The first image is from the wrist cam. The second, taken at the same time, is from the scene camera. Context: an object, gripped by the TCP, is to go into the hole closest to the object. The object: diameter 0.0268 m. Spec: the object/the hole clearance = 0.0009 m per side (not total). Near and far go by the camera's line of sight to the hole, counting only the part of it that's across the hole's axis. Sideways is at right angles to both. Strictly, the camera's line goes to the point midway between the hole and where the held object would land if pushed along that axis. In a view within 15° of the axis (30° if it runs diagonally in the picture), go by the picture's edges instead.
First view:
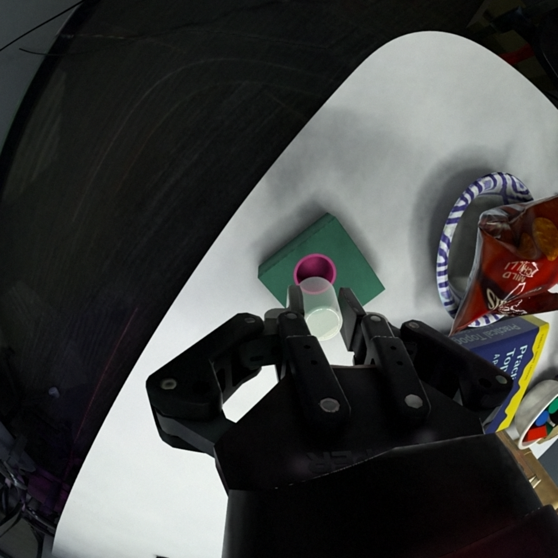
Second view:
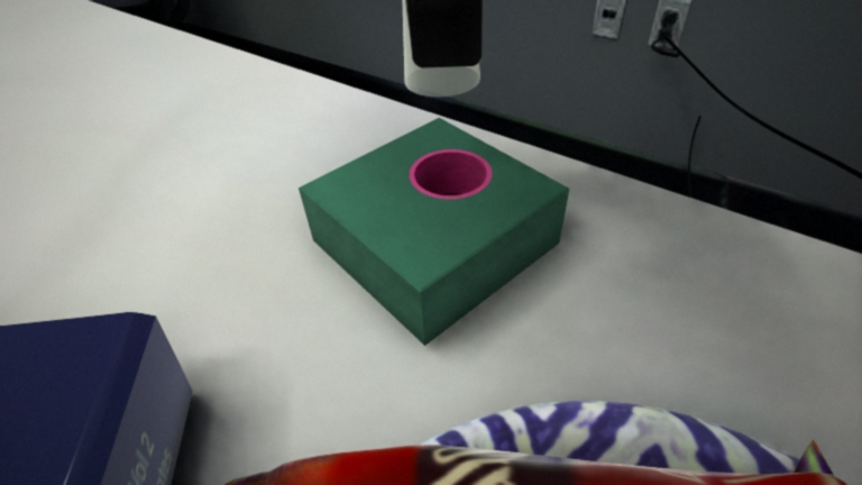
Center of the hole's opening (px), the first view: (315, 274)
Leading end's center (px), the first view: (314, 296)
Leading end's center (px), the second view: (442, 79)
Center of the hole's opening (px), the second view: (450, 172)
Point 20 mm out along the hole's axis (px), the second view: (449, 128)
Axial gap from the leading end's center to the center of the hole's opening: 36 mm
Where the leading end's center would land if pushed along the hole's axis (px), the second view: (444, 163)
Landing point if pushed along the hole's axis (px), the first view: (306, 277)
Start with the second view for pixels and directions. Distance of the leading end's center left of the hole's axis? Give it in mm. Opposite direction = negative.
+2
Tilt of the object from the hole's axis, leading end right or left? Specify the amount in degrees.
Right, 2 degrees
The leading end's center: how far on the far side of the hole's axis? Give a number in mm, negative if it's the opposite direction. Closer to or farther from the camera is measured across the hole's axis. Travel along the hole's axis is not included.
+6
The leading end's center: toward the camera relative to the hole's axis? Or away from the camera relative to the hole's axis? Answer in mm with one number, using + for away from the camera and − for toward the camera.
+6
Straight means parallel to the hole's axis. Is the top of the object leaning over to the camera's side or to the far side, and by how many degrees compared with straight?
To the far side, 2 degrees.
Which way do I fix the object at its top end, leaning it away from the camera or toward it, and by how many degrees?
Toward the camera, 2°
